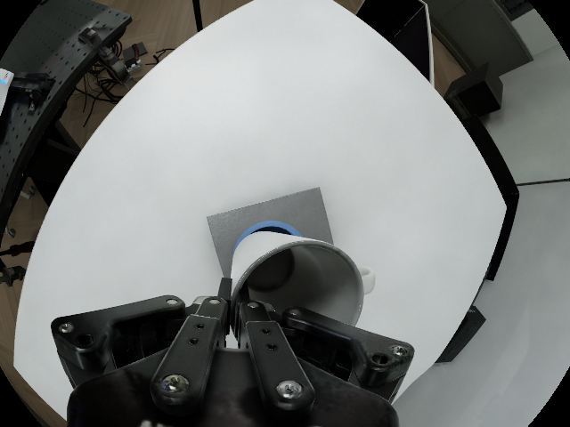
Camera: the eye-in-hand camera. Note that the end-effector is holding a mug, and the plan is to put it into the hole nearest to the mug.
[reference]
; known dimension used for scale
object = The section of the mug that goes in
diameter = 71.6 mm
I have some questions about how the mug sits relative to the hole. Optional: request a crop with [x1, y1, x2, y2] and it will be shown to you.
[200, 190, 330, 320]
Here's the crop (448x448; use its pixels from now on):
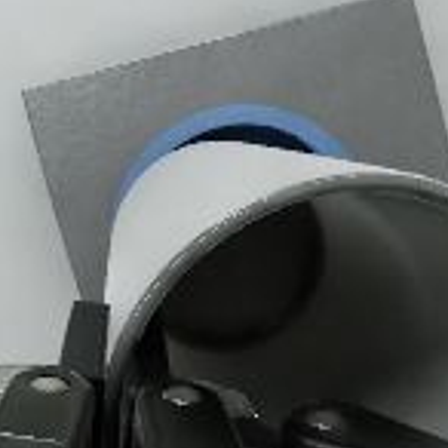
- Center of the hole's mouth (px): [245, 238]
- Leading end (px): [219, 247]
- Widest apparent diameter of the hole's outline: 227 px
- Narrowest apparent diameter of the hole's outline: 220 px
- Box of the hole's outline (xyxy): [130, 123, 356, 346]
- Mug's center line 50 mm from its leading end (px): [252, 291]
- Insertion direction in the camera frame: [-0.19, 0.02, 0.98]
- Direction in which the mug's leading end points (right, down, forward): [-0.26, -0.02, 0.96]

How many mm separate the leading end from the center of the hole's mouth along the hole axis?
Unclear from nearly end-on: probably 0 to 24 mm. A side view would settle it.
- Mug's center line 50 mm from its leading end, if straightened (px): [238, 285]
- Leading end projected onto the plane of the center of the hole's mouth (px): [218, 244]

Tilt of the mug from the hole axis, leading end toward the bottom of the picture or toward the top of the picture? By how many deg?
Up, 2 deg

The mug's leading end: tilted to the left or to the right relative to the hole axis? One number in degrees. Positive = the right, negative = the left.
-4

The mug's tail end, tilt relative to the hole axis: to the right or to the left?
Right

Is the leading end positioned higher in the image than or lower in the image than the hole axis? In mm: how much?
Lower, 2 mm
